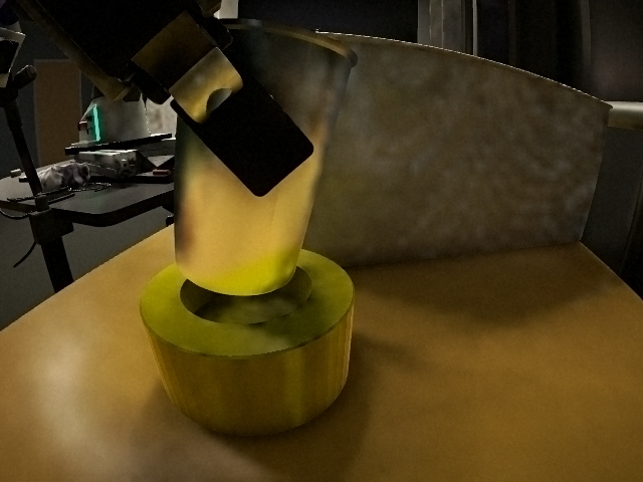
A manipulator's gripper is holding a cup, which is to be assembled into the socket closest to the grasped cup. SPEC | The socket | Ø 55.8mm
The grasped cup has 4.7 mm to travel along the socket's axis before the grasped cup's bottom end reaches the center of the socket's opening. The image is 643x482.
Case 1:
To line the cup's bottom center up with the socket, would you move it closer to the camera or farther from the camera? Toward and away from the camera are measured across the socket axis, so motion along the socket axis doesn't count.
Closer
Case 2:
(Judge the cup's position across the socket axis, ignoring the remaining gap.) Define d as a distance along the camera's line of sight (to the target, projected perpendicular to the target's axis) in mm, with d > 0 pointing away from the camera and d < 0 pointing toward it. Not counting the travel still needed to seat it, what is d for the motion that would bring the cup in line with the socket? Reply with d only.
-7
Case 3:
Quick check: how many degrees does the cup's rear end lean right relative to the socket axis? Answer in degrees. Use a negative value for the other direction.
10
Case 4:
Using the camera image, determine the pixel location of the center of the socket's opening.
(245, 284)
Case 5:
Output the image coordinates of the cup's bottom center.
(234, 268)
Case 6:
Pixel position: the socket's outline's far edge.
(242, 257)
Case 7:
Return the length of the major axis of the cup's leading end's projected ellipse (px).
112
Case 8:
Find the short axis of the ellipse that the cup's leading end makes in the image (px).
51
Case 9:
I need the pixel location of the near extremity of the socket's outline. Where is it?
(250, 323)
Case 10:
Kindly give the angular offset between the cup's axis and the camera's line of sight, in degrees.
63
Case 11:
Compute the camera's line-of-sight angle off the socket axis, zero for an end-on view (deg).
61
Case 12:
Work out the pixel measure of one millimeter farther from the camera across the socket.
1.2
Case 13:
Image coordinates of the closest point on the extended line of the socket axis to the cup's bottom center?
(244, 274)
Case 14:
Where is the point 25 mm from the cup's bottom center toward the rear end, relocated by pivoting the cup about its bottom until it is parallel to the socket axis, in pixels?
(229, 212)
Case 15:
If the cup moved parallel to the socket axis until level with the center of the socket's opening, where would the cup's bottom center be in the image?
(235, 278)
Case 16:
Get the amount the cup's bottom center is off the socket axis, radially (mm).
8
